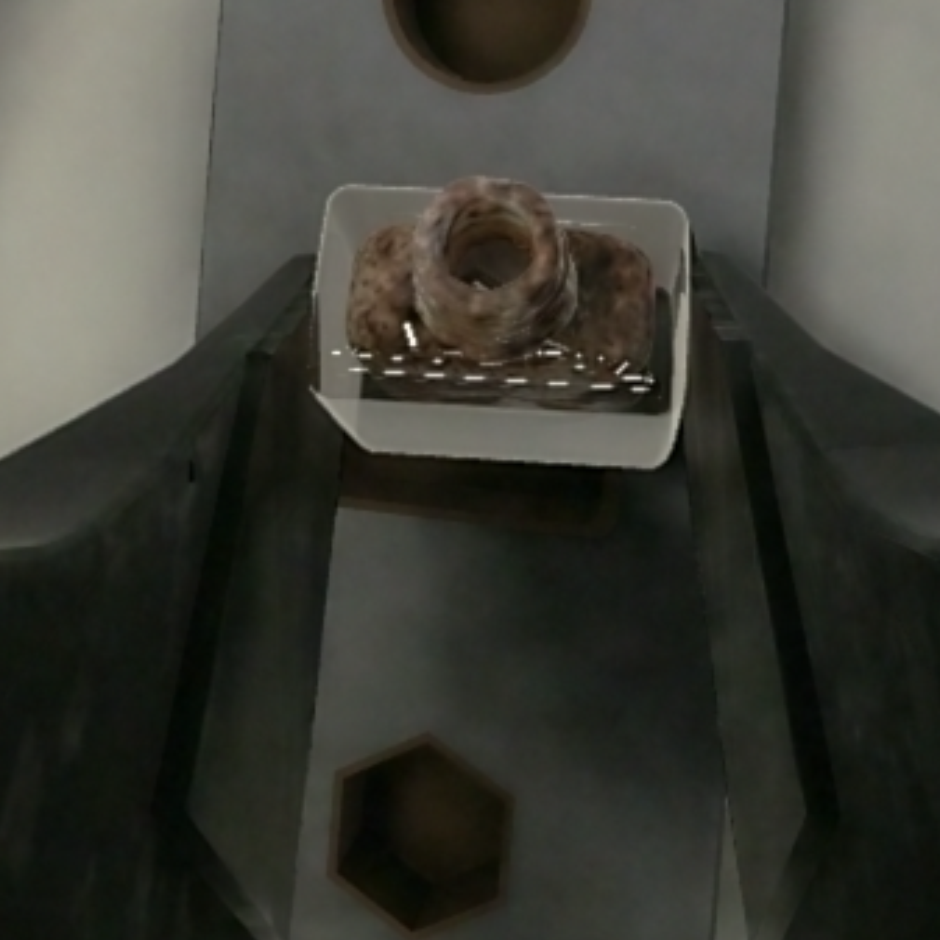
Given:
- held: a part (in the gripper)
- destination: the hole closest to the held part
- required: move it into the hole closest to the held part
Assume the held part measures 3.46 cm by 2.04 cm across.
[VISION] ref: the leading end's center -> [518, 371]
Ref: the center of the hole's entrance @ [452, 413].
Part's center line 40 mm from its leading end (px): [491, 262]
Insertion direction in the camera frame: [0.14, 0.00, 0.99]
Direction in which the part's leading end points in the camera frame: [0.03, 0.38, 0.92]
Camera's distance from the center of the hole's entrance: 16.6 cm
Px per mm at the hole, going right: 8.3
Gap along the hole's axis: 8 mm
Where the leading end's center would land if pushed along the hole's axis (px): [529, 359]
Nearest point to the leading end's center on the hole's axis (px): [437, 427]
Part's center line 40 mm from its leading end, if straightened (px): [438, 451]

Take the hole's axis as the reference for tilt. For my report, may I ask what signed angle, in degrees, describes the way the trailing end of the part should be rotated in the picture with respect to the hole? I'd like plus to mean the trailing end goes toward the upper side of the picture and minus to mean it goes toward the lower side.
-23°

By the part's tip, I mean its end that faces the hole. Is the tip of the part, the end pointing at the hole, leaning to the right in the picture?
No

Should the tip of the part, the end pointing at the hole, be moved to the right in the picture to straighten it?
Yes

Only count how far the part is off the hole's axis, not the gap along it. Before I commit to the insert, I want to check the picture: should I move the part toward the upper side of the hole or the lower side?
Move it toward the lower side in the picture.

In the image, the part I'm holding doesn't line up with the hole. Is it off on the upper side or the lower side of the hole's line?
upper

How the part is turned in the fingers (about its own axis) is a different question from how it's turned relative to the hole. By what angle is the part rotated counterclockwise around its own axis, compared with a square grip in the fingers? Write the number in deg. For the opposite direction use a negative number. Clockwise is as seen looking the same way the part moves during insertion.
-5

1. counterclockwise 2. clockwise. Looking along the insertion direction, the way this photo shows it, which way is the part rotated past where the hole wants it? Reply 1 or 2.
1

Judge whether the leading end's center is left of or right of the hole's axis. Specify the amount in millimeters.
Right, 9 mm

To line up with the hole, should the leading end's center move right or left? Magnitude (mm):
Left, 9 mm
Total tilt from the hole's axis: 23 degrees
